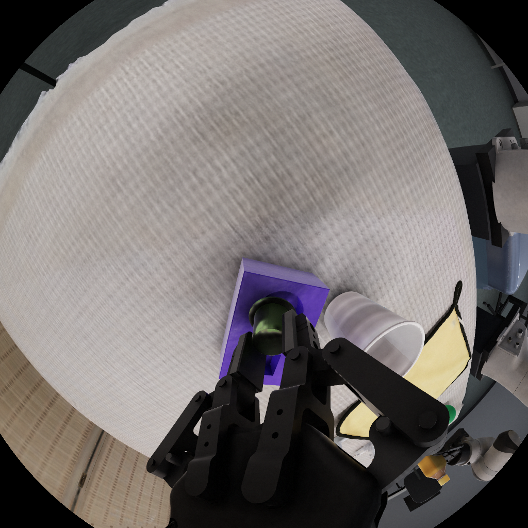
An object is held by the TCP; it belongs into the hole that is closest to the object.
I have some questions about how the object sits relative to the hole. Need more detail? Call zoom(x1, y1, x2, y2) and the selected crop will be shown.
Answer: zoom(220, 270, 330, 380)
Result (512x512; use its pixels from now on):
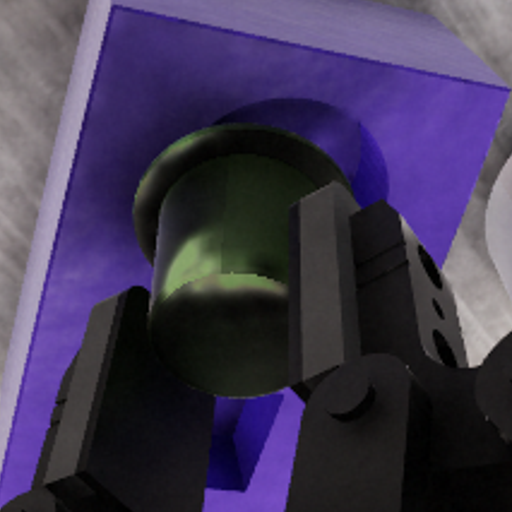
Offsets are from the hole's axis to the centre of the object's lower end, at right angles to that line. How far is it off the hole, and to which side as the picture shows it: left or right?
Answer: 6.0 mm to the left
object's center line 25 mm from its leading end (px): [237, 324]
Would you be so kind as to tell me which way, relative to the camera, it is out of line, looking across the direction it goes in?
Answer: Toward the camera
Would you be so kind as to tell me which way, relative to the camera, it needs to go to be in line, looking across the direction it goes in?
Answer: Away from the camera
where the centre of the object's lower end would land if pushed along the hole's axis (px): [237, 192]
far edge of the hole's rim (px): [310, 287]
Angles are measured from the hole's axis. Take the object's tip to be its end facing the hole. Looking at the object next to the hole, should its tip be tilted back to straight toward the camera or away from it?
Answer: Its tip should be tilted back away from the camera.
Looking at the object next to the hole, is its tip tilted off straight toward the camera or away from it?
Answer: Its tip is tilted off toward the camera.
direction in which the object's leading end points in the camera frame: [0.07, -0.36, 0.93]
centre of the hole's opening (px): [279, 201]
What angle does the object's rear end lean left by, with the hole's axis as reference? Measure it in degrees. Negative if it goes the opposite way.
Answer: 13
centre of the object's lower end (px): [245, 217]
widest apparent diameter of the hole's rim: 226 px
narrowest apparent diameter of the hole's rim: 192 px
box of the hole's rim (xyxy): [167, 98, 388, 294]
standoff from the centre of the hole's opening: 8.2 mm
